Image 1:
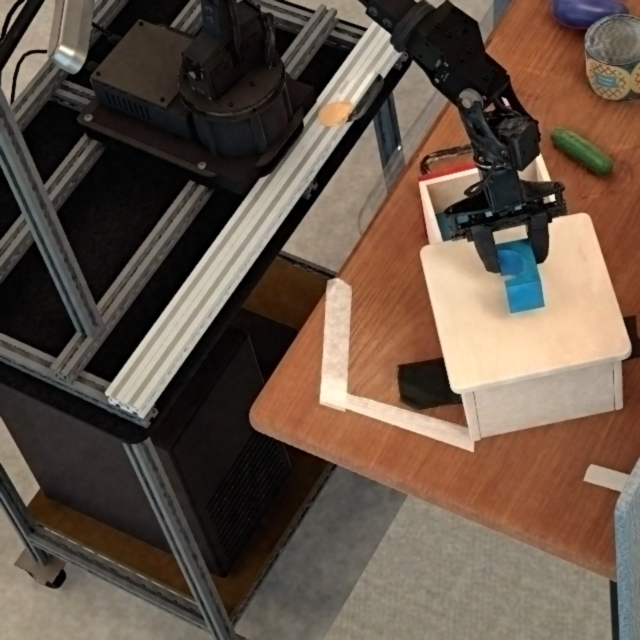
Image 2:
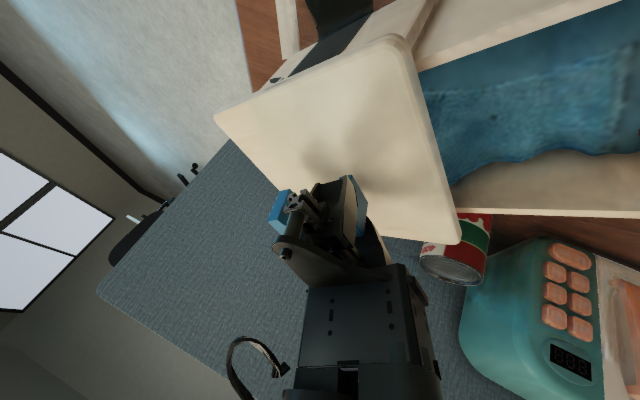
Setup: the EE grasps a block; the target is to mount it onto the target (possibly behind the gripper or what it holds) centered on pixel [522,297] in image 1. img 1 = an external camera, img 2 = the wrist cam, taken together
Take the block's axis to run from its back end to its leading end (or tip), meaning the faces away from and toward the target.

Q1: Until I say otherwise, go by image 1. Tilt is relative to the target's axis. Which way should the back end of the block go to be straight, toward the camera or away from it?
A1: Toward the camera, by 15°.

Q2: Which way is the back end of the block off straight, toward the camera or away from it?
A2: Away from the camera, by 15°.

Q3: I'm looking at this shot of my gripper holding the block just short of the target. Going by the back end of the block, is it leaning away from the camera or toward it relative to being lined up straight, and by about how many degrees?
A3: Away from the camera, 15°

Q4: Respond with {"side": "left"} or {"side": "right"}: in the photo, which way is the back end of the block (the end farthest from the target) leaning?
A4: {"side": "left"}

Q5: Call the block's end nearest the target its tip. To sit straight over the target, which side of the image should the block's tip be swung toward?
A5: Left
